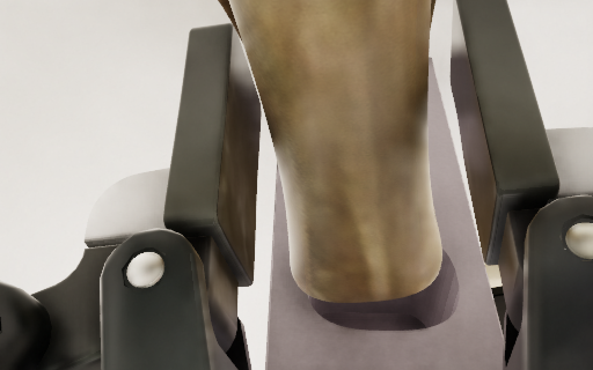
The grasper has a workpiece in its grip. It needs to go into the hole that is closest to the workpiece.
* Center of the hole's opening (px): [381, 277]
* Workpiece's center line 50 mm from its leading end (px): [343, 95]
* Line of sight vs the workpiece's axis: 30°
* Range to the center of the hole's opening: 14.9 cm
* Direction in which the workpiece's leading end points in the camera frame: [0.15, 0.59, 0.79]
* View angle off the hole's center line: 38°
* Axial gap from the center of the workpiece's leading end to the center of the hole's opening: 9 mm
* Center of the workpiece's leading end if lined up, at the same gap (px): [384, 253]
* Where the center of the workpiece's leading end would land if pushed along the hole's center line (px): [362, 276]

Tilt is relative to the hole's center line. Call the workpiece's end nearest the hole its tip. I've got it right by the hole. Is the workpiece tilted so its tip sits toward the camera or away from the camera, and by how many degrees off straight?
Tip away from the camera, 11°

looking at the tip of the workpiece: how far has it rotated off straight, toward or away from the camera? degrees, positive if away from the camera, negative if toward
+11°

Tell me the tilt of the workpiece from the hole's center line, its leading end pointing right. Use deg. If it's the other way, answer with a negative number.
7

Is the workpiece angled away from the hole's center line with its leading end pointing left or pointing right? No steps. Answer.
Right

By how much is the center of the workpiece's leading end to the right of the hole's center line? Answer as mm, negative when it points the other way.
-4

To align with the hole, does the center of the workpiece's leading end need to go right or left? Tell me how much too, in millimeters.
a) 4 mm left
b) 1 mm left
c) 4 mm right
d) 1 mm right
c
